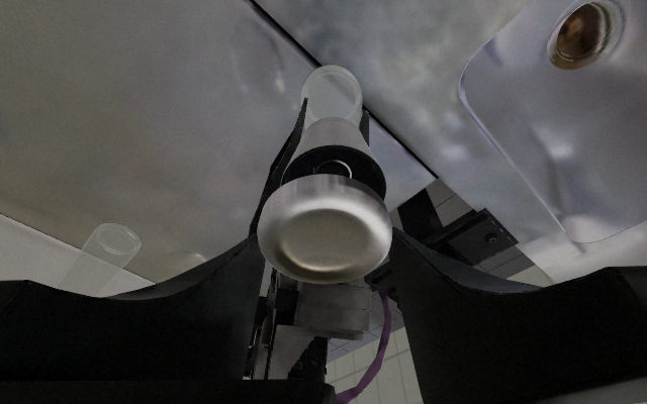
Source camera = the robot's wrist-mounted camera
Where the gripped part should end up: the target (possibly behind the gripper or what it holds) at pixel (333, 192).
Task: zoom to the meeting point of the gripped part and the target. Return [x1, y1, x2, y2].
[210, 50, 460, 300]
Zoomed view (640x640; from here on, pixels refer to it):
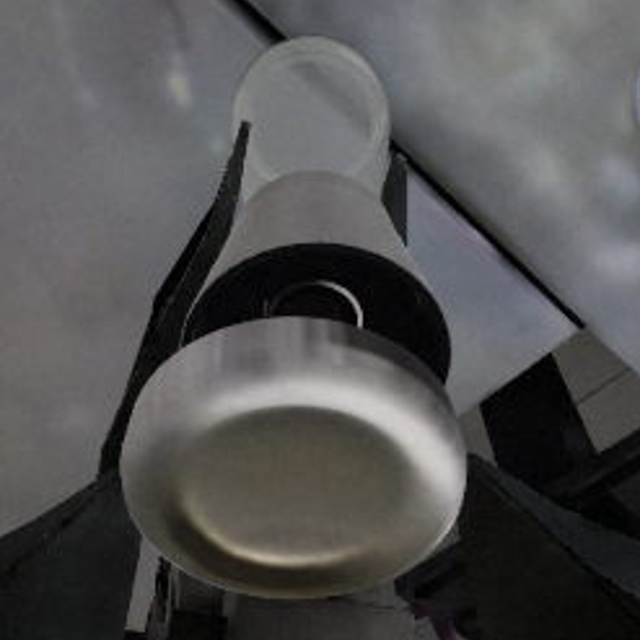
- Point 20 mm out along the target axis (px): [316, 421]
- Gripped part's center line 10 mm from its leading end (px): [293, 491]
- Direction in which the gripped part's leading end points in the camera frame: [0.00, -0.63, 0.78]
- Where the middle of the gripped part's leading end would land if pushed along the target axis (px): [295, 366]
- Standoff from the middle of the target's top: 29.3 mm
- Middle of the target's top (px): [315, 364]

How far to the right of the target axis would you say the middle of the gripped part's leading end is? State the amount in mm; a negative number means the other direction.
-4.7

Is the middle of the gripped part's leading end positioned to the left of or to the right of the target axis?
Left
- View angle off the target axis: 36°
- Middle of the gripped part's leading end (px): [293, 453]
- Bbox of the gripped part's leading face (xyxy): [128, 316, 458, 557]
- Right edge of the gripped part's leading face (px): [457, 452]
